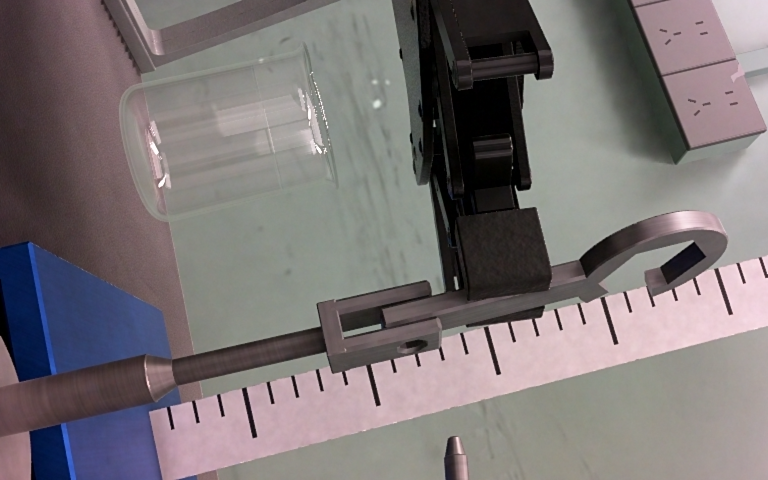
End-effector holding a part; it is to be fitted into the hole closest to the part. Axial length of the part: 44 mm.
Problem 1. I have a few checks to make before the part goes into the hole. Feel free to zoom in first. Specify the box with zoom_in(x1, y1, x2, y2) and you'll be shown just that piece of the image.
zoom_in(330, 260, 550, 480)
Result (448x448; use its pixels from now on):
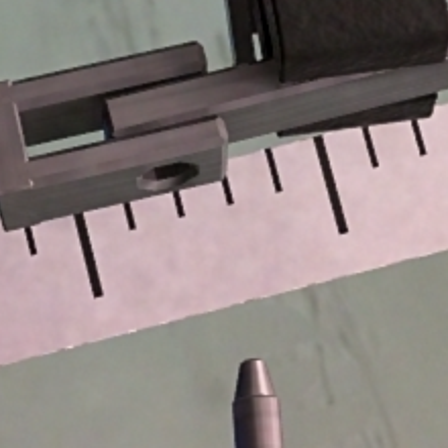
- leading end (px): [252, 360]
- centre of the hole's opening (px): [167, 175]
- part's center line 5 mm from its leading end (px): [256, 409]
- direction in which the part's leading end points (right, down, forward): [-0.04, -0.89, 0.46]
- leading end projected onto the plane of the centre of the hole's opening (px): [200, 167]
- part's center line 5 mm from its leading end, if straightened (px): [265, 407]
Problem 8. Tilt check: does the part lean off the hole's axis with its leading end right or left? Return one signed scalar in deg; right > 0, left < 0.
10
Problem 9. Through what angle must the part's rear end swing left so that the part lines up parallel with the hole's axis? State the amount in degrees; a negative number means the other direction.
-10
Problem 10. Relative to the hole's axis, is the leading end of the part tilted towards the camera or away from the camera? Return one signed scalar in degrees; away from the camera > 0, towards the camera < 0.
-1
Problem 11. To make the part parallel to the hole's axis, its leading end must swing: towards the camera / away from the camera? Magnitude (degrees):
away, 1 degree
